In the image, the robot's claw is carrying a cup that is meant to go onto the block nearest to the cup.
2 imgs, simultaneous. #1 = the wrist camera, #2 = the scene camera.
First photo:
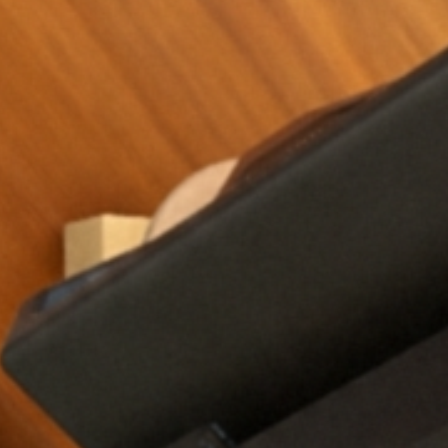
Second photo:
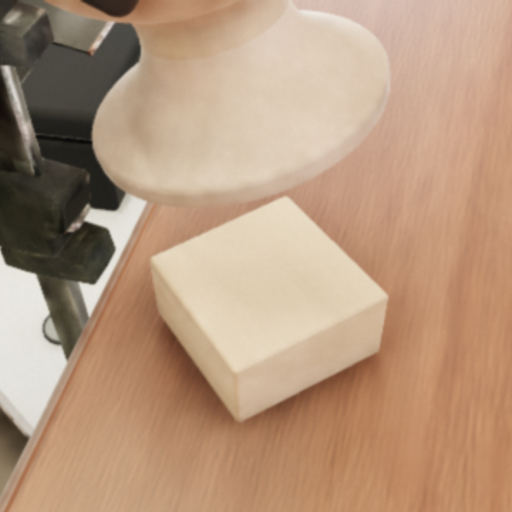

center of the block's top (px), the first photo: (172, 295)
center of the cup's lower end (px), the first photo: (246, 284)
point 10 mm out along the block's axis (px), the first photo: (203, 290)
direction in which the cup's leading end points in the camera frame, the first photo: [-0.50, -0.07, 0.86]
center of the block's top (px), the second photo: (263, 275)
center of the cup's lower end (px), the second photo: (237, 114)
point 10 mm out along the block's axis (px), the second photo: (262, 232)
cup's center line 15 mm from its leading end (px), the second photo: (212, 18)
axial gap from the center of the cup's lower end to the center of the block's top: 3.0 cm
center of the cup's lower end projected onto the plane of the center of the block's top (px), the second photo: (242, 258)
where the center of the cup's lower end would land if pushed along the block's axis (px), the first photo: (149, 299)
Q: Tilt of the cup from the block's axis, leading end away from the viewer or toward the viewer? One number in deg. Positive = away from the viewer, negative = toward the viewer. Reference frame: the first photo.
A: +8.9
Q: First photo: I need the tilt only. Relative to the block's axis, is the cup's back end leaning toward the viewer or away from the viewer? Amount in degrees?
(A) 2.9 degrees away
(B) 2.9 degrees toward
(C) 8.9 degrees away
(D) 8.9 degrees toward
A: D
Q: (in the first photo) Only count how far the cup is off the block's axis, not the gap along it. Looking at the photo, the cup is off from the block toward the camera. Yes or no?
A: Yes
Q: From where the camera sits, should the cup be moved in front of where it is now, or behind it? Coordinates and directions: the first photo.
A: behind
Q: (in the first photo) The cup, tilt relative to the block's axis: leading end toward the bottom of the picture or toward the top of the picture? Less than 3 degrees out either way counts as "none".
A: up
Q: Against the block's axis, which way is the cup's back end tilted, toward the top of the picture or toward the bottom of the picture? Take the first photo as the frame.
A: down
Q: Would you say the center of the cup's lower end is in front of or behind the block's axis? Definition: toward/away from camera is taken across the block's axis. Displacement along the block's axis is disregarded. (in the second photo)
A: behind
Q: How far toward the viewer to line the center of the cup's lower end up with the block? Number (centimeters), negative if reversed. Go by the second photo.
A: +0.4
